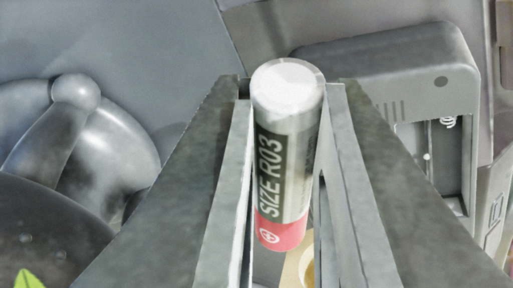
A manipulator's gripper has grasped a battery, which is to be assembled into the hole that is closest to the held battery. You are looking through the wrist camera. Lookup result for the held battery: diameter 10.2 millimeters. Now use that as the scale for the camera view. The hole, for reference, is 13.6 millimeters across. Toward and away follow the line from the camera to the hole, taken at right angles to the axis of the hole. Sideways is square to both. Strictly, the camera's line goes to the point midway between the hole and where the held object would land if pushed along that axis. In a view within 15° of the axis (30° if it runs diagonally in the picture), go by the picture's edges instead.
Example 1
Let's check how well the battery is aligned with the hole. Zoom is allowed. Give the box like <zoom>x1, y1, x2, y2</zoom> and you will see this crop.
<zoom>160, 48, 400, 288</zoom>
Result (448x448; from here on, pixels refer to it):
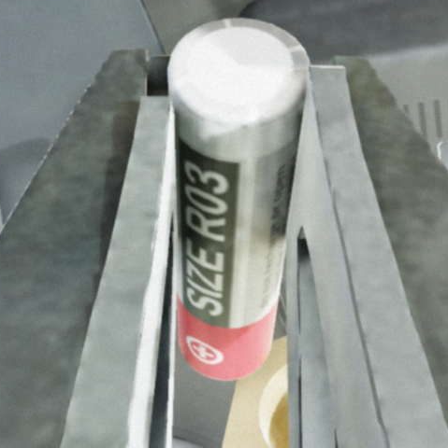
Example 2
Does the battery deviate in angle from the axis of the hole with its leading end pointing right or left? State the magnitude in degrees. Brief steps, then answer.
Leading end at [224, 343]
30 mm back along its center line: [233, 184]
If it were straight, that would be at [138, 195]
The difference has a component of 88.8 px right
At about 11.86 px/mm, that's 88.8 / 11.86 = 7.5 mm
Its tail end leans asin(7.5 / 30) = 14° that way, so its leading end points left
Answer: Left, 14°
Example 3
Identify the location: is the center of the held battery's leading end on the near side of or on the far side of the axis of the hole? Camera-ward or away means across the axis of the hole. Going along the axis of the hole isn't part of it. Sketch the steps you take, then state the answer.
Leading end at [224, 343], hole at [318, 410]
Gap along the axis ≈ 8.7 mm
Pushed straight in, it lands at [242, 374]
Its miss has a component of 66.9 px to the far side
Scale that way ≈ 8.15 px/mm
Offset = 66.9 / 8.15 = 8.2 mm
Answer: Far side
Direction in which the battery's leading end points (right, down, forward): [0.02, 0.59, 0.81]
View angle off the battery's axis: 26°
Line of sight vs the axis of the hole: 22°
